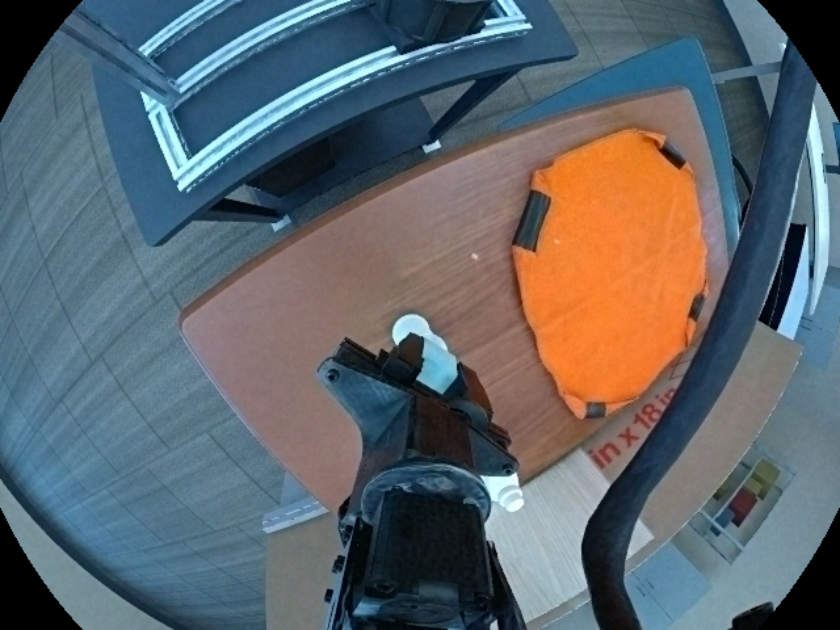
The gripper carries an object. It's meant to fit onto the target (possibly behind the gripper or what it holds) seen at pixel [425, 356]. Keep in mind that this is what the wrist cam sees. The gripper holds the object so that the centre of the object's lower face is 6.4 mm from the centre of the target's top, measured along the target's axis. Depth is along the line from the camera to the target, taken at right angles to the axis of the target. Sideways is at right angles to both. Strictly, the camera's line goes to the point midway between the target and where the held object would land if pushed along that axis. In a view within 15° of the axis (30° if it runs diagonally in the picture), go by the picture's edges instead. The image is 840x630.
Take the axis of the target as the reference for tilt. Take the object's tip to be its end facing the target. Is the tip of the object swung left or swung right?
It's swung right.

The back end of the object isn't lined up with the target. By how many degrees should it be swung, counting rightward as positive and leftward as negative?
+15°

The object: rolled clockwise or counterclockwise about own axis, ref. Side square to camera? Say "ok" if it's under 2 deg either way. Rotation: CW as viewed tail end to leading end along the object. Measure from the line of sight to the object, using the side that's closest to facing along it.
clockwise

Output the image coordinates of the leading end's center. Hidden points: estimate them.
[428, 361]

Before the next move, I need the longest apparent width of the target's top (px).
47

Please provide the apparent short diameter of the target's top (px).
42

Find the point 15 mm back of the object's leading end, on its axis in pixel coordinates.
[427, 372]

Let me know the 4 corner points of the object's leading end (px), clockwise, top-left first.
[422, 334], [456, 356], [433, 385], [400, 365]

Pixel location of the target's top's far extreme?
[436, 374]

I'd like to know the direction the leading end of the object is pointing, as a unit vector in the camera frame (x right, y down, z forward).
[0.06, -0.31, 0.95]

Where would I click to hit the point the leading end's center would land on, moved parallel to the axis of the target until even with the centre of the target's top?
[425, 356]

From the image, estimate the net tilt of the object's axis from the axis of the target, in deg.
16
